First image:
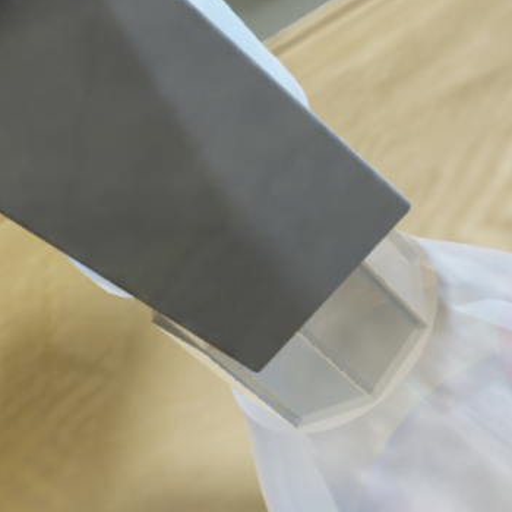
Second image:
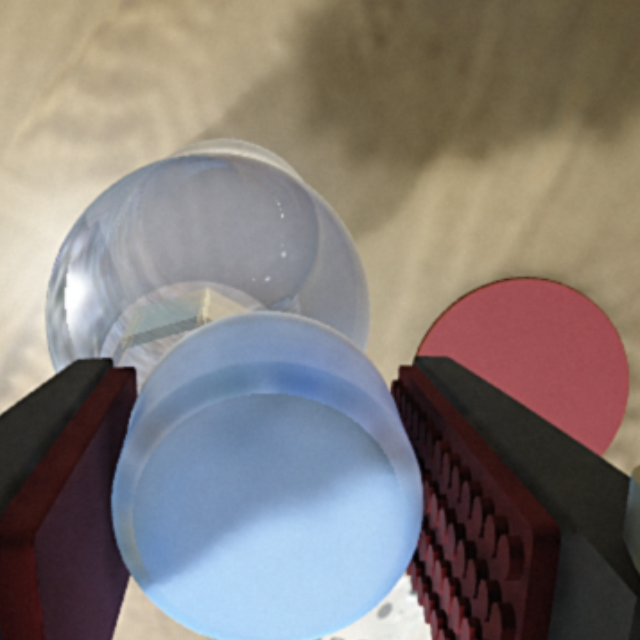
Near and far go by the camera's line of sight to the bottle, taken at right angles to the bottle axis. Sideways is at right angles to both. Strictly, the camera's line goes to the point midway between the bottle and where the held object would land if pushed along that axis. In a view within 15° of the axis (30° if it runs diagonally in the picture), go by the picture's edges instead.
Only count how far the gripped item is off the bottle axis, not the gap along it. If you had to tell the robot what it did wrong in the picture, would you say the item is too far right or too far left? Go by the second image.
I'd say it's too far right.
